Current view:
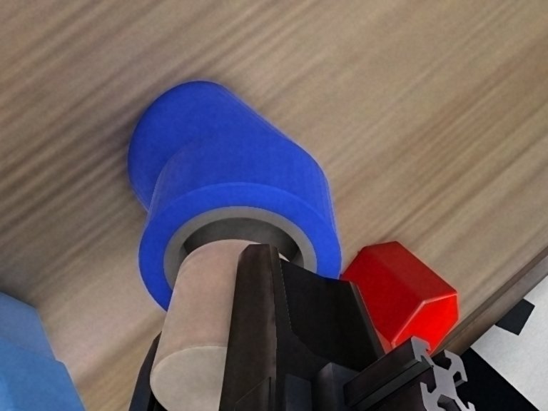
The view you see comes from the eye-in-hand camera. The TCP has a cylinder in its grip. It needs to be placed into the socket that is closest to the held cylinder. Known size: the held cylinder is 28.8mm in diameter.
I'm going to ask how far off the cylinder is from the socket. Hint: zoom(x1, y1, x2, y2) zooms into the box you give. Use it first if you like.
zoom(150, 150, 370, 370)
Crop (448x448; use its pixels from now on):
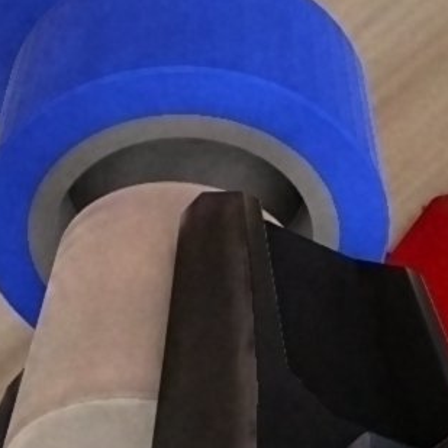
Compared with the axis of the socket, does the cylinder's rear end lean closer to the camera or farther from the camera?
Farther
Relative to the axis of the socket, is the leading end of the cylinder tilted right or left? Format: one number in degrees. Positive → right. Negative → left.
5
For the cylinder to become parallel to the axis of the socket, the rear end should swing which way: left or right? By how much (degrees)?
Right, 5°
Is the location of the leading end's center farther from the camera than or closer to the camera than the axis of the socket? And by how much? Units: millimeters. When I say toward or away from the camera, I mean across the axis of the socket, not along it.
Closer, 1.9 mm
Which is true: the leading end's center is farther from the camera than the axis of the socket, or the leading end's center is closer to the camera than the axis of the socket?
Closer
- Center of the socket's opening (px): (184, 241)
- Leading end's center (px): (182, 271)
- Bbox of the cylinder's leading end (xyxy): [58, 178, 307, 353]
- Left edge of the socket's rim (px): (54, 236)
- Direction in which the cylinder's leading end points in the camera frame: [0.07, -0.63, 0.78]
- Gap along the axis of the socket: 7.4 mm
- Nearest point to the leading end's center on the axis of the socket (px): (182, 283)
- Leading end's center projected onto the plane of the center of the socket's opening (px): (184, 229)
